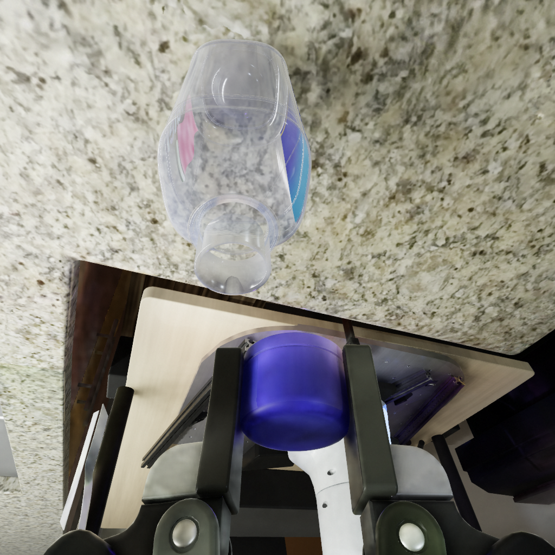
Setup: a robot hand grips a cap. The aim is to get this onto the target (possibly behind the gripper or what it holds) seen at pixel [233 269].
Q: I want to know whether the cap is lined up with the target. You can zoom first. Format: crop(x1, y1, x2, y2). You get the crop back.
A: crop(130, 230, 420, 520)
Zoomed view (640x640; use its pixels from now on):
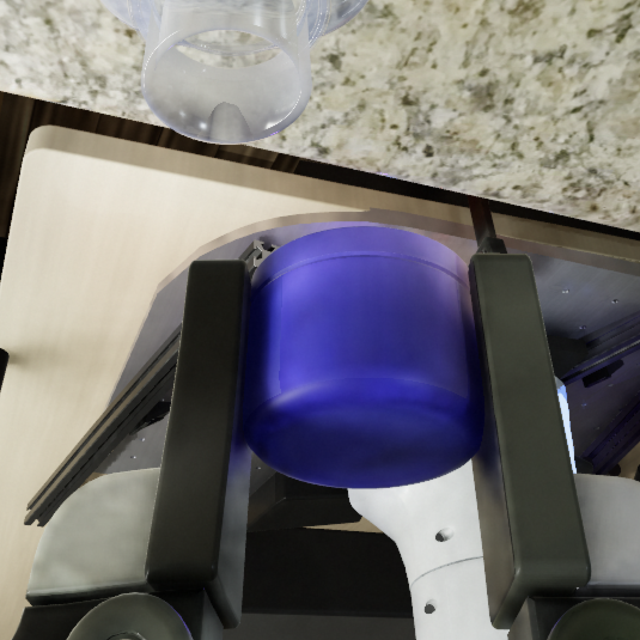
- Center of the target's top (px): [227, 87]
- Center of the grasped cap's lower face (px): [361, 292]
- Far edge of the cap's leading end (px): [357, 349]
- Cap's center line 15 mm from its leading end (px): [364, 396]
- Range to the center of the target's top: 11.9 cm
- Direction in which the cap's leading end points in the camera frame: [0.01, -0.70, 0.72]
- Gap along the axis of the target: 26.9 mm
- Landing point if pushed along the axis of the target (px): [347, 148]
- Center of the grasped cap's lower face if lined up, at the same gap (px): [219, 235]
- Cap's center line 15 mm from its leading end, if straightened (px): [371, 397]

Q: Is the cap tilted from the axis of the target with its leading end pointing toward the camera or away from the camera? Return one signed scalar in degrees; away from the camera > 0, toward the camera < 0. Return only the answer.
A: 0

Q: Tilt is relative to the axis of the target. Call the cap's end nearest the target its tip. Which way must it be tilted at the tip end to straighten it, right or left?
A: left

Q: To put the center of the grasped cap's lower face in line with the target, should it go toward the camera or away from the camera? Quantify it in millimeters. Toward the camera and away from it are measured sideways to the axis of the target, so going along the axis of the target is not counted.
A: Toward, 14.4 mm

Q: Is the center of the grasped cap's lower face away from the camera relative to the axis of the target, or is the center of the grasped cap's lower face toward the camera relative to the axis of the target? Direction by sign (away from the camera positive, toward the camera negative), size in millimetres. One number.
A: +14.4
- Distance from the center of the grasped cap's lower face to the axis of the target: 23.3 mm
